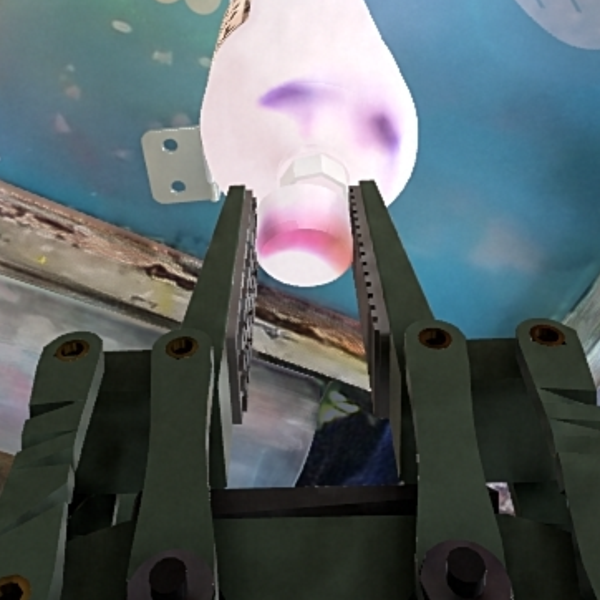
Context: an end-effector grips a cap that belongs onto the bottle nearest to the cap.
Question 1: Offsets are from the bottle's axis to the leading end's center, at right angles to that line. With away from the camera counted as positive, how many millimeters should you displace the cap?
3.2 mm
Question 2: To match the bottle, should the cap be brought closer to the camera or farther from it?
Farther
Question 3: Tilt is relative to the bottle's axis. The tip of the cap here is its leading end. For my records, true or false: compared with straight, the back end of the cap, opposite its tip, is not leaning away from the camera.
False
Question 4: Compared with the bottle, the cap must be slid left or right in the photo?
Right
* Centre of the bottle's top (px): (315, 203)
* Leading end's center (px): (303, 217)
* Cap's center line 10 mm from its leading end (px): (304, 242)
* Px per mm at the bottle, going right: 3.2
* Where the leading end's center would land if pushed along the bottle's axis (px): (302, 195)
